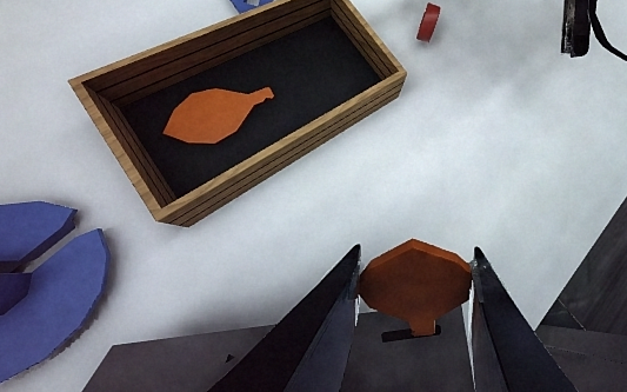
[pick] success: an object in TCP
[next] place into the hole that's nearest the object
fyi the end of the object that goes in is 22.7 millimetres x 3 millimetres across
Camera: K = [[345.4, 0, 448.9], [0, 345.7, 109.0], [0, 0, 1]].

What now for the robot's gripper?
Swing the object's rear end 10° further from the camera, pivoting on its leading end. Turn it 3° anticlockwise, as seen from its rear end. Move the object 4.5 mm to the left and 10.3 mm further from the camera. Then slide it straight in.
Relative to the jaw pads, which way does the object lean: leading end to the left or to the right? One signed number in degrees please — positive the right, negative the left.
1
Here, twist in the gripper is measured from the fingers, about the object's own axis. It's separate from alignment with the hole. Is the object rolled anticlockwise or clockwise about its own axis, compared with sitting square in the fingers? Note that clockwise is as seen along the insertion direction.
anticlockwise
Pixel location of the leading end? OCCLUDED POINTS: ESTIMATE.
(423, 330)
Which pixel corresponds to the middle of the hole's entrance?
(411, 333)
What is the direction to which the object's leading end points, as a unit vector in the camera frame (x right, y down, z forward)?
[0.00, 0.77, 0.64]
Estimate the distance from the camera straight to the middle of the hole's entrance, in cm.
16.3 cm
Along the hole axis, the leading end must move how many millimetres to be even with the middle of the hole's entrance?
19.4 mm
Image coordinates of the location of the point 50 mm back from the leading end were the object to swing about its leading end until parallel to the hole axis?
(415, 228)
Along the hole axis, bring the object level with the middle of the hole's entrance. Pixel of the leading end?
(425, 360)
